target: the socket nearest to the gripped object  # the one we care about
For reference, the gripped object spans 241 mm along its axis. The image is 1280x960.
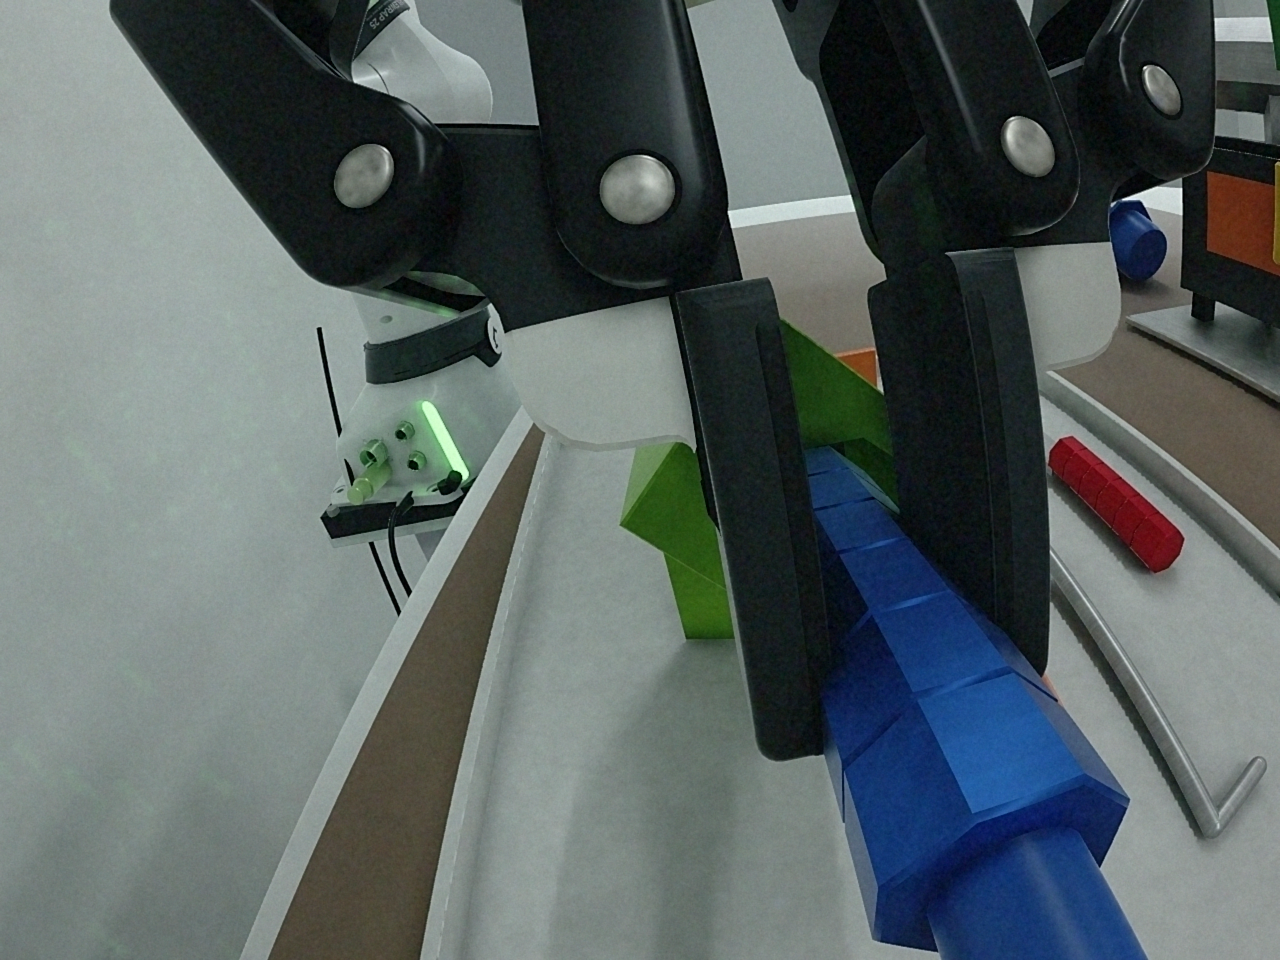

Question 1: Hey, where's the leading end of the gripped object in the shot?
[811, 504]
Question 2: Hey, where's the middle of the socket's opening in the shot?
[850, 505]
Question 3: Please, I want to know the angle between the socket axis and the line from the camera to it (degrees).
24 deg
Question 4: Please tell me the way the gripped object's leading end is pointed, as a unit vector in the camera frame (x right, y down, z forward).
[0.04, -0.33, 0.94]
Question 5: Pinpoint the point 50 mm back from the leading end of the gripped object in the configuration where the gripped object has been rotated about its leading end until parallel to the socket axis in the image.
[972, 729]
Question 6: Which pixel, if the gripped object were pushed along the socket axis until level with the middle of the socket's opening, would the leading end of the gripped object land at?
[809, 501]
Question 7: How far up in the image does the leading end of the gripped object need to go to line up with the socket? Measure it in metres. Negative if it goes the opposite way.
-0.001
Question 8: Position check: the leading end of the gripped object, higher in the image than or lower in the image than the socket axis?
Higher
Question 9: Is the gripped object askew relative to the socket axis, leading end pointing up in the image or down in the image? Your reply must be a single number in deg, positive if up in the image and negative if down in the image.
4
